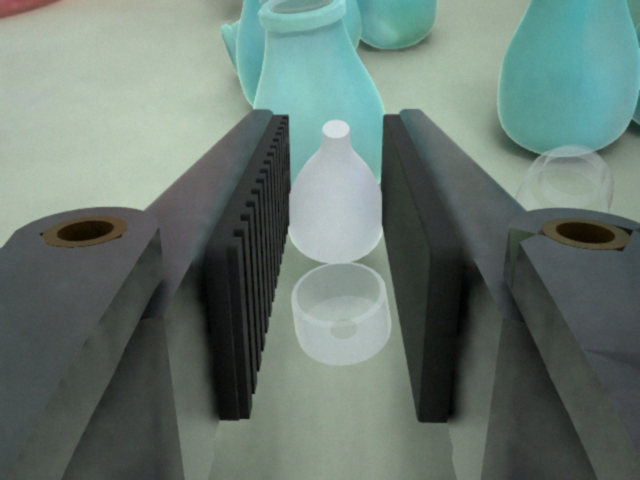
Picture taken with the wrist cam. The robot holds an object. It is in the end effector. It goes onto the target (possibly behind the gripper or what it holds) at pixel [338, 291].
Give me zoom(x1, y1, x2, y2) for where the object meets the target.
zoom(140, 40, 470, 370)
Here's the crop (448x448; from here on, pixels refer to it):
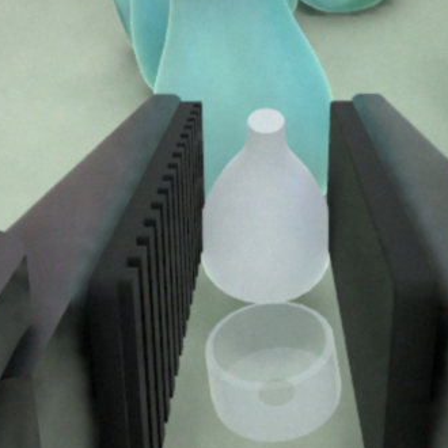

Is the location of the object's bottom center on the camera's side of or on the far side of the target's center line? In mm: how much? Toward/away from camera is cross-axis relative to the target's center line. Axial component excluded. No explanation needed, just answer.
far side, 9.9 mm

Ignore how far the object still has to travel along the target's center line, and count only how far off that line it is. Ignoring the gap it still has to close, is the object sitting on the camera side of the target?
No

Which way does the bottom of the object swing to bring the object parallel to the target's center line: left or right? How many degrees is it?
right, 5°

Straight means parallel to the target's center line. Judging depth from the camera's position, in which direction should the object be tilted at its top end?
Away from the camera's position

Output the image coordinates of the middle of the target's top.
[268, 340]

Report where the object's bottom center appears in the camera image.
[265, 251]

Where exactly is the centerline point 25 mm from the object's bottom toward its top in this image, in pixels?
[266, 126]

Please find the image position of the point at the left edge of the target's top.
[204, 350]

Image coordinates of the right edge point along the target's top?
[333, 331]

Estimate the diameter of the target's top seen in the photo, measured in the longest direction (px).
131 px

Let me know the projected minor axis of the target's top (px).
88 px

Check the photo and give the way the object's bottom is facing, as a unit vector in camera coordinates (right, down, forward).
[0.01, 0.61, 0.79]

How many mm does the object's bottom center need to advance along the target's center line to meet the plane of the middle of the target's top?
9.0 mm

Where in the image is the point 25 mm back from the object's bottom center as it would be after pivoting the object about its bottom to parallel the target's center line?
[243, 100]

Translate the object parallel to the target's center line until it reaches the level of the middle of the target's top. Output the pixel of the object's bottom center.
[271, 297]
